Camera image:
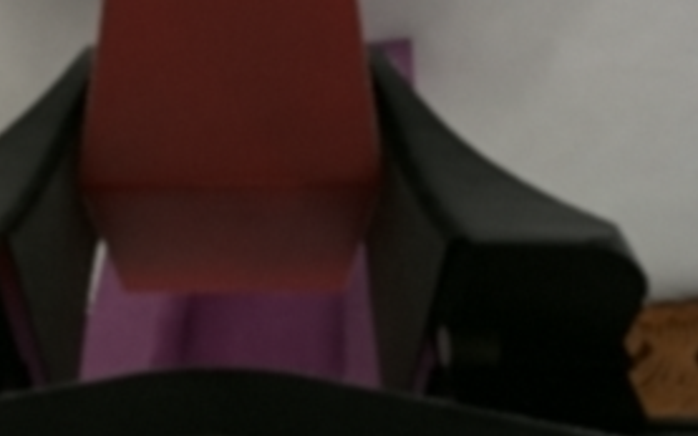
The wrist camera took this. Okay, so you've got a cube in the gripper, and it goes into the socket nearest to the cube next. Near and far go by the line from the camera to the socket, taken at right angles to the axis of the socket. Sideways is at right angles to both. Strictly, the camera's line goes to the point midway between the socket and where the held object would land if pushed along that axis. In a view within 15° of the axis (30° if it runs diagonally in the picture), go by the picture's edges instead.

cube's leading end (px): (233, 189)
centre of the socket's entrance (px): (251, 282)
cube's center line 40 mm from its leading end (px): (230, 84)
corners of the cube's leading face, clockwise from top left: (137, 100), (329, 98), (347, 294), (121, 295)
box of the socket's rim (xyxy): [146, 195, 346, 383]
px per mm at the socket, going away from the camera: 3.5
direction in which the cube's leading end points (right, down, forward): [0.02, 0.55, 0.84]
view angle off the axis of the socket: 30°
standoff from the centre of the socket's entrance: 33 mm
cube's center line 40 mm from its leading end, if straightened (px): (179, 68)
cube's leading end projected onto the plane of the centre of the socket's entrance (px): (265, 260)
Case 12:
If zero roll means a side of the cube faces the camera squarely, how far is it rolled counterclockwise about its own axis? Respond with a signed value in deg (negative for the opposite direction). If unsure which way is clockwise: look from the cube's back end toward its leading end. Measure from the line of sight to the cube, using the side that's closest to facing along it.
-1
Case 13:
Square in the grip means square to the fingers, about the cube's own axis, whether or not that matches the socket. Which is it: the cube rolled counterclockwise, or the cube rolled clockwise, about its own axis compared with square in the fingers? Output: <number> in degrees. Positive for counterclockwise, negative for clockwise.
1
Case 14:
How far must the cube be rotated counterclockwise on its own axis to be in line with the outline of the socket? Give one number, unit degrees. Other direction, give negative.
-5
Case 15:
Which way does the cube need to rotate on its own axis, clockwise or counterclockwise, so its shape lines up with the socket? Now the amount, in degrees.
clockwise, 5°
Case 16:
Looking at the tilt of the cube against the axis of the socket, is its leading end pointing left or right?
left
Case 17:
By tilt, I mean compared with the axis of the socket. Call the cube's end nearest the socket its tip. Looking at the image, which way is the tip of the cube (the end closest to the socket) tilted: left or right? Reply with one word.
left
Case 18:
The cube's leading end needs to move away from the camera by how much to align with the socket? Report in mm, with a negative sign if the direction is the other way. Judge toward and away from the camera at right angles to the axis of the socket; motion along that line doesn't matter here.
-4
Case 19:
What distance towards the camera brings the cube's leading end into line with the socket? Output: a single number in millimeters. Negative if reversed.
4
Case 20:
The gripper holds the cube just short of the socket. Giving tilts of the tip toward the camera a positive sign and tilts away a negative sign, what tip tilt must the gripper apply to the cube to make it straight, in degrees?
+11°
